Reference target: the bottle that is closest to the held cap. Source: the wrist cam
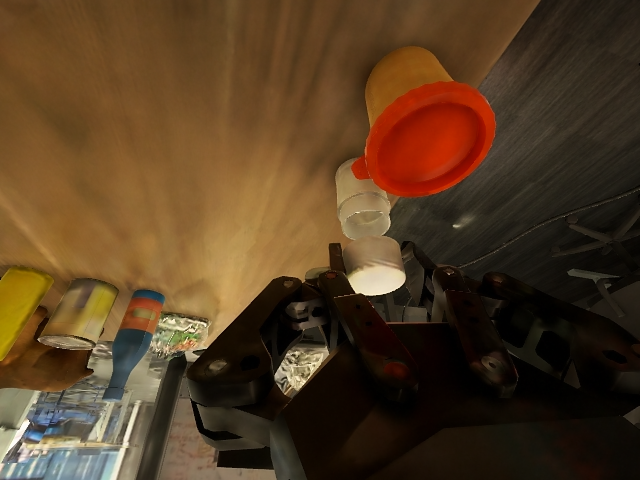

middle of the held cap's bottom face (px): (370, 252)
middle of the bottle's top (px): (366, 226)
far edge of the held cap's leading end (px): (373, 267)
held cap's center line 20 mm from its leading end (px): (375, 283)
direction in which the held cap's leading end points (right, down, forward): [-0.02, -0.80, 0.60]
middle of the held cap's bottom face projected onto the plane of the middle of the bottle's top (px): (367, 229)
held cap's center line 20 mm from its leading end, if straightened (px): (375, 283)
